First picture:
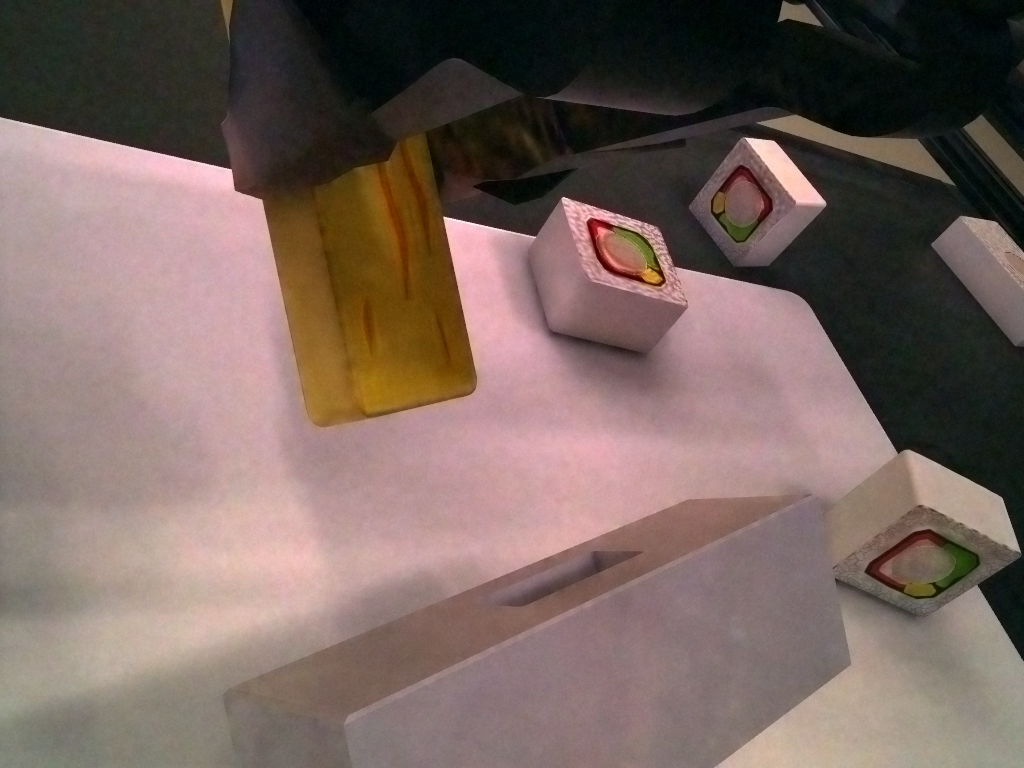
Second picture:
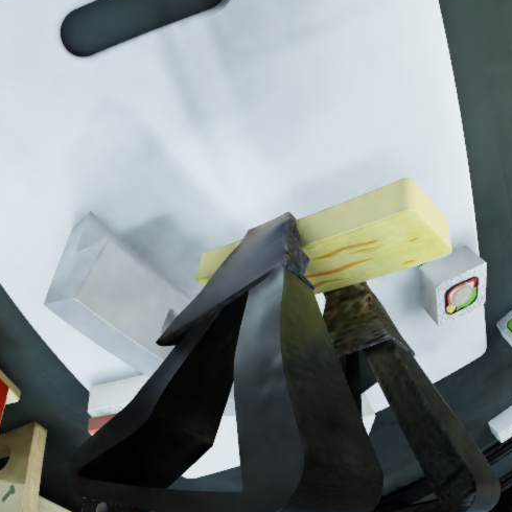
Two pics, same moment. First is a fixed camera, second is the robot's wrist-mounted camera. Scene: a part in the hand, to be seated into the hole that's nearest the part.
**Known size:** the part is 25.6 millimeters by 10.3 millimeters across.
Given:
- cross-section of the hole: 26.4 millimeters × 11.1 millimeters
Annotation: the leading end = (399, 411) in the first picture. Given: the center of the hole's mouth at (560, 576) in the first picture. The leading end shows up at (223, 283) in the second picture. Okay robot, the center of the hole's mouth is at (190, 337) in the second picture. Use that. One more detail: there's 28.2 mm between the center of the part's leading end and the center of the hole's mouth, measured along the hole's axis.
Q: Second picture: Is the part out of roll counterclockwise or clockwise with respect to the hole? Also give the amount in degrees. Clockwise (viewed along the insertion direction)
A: 10 degrees counterclockwise
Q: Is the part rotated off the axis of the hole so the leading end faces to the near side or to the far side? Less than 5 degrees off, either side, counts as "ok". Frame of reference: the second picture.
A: ok
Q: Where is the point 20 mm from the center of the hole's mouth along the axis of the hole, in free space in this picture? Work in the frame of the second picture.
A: (225, 333)
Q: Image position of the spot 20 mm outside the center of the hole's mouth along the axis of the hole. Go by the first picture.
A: (532, 441)
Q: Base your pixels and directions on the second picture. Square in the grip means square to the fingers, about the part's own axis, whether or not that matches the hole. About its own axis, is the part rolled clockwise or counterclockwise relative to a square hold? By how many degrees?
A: 6 degrees counterclockwise
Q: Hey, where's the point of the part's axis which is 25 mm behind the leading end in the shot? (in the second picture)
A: (279, 267)
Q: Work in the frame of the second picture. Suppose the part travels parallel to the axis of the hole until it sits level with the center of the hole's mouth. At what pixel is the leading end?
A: (174, 294)
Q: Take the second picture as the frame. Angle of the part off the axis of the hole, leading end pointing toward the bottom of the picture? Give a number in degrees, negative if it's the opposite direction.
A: 0
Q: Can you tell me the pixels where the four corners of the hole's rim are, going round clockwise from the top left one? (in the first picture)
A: (468, 603), (591, 551), (646, 551), (522, 607)
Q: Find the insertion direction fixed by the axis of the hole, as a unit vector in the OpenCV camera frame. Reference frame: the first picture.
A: [0.20, 0.98, 0.02]
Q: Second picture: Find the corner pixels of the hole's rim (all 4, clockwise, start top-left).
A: (170, 307), (218, 341), (210, 365), (159, 332)
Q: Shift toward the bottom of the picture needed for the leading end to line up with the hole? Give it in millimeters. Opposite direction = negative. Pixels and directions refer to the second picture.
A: +17.6
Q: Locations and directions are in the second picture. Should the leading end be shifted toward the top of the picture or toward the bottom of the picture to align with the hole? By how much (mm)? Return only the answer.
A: 17.6 mm down
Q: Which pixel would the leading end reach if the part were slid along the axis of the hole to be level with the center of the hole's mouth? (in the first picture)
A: (439, 602)
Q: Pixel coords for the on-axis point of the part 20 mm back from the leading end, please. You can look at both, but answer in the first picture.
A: (370, 274)
